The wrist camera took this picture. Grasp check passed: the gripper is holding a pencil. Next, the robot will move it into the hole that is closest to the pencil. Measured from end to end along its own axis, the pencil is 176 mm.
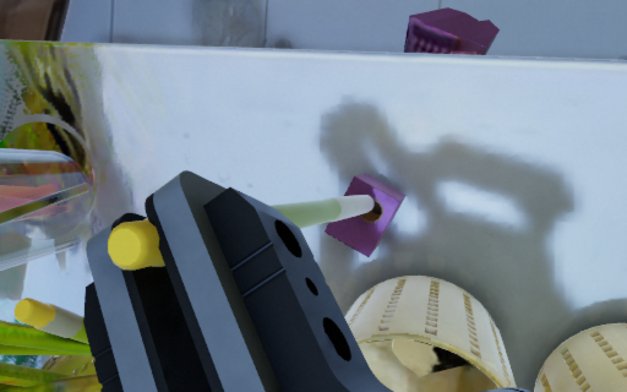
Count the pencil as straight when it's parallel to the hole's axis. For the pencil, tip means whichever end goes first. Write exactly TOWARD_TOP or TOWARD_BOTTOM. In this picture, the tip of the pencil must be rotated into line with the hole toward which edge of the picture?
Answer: TOWARD_TOP
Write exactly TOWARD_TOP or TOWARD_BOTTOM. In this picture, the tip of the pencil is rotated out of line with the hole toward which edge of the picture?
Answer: TOWARD_BOTTOM
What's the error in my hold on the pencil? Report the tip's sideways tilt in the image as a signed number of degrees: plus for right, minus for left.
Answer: 3°
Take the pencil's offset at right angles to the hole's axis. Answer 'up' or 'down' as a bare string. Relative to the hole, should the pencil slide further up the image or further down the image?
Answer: down
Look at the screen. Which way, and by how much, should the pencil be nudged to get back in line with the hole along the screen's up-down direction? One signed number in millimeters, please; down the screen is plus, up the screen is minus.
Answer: +3.9 mm
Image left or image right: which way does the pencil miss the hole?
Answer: Image left
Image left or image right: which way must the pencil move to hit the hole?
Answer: Image right
